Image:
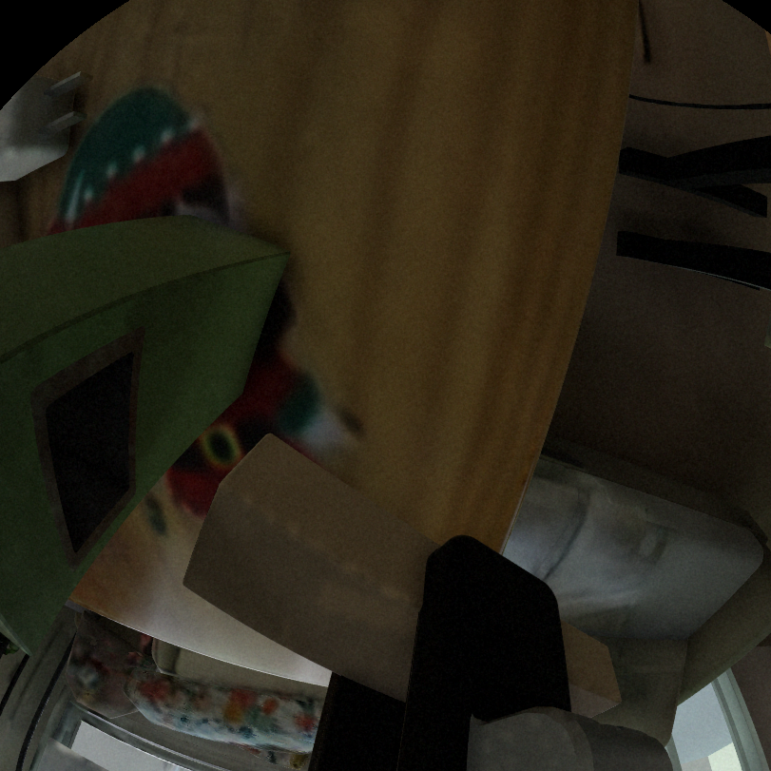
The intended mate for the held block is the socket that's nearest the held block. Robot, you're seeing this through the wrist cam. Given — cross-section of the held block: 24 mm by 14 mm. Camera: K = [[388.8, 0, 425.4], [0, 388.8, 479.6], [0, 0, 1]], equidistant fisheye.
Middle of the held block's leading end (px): [219, 511]
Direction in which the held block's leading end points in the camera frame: [-0.79, -0.55, -0.26]
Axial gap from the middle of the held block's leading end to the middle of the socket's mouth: 18.1 mm
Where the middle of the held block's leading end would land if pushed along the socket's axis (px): [122, 459]
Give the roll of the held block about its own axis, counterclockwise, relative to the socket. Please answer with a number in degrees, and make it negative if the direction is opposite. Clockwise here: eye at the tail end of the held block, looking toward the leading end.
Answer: -4
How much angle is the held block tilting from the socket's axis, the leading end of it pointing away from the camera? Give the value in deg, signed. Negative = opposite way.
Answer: -4
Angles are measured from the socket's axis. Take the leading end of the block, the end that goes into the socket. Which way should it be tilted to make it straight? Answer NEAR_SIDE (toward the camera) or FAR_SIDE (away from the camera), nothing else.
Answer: FAR_SIDE
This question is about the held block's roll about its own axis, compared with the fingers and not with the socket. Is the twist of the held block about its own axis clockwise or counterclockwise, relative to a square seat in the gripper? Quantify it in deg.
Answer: 3 degrees clockwise
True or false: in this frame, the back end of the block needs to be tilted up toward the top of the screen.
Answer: True
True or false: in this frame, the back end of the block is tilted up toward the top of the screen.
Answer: False
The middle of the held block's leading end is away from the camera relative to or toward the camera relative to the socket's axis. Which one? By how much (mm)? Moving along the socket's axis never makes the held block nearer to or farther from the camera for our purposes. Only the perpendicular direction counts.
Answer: 7.6 mm away
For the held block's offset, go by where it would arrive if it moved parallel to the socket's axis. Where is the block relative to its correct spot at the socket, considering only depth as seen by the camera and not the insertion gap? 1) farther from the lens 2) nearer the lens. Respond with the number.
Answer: 1
